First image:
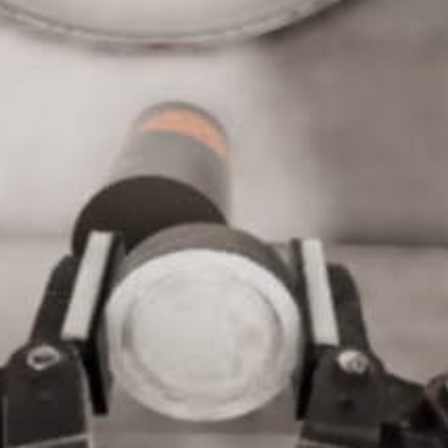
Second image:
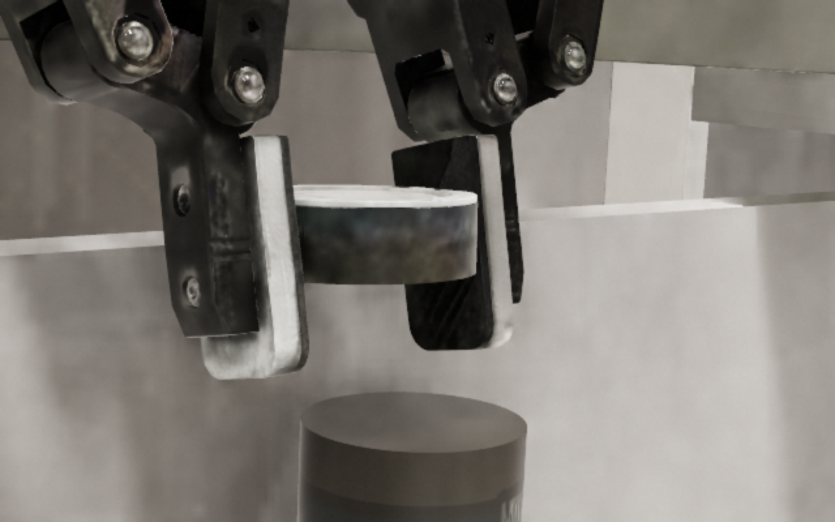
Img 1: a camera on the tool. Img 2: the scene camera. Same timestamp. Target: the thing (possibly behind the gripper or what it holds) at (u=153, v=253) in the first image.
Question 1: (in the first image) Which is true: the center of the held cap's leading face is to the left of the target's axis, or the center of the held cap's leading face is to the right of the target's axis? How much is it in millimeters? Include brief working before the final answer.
Leading end at (205, 309), target at (153, 253)
Gap along the axis ≈ 27.8 mm
Pushed straight on, it lands at (208, 257)
Its miss has a component of 55.3 px right
Scale that way ≈ 4.05 px/mm
Offset = 55.3 / 4.05 = 13.7 mm
Answer: right, 13.7 mm
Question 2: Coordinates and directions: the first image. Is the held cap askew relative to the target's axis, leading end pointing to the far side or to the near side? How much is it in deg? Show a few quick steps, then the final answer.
If it were straight, the held cap would be seen about 28° from end-on
It's seen about 31° from end-on
Its rear end leans 31 - 28 = 3° to the far side, so its leading end points to the near side
Answer: near side, 3°
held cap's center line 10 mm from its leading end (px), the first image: (203, 334)
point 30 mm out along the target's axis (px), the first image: (139, 310)
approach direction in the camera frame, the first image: [-0.06, -0.44, 0.90]
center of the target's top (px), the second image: (413, 419)
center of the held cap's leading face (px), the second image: (356, 269)
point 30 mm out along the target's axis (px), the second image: (421, 252)
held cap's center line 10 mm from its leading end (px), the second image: (357, 210)
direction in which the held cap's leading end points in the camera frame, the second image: [-0.02, 0.99, 0.11]
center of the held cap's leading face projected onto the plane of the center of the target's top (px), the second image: (350, 430)
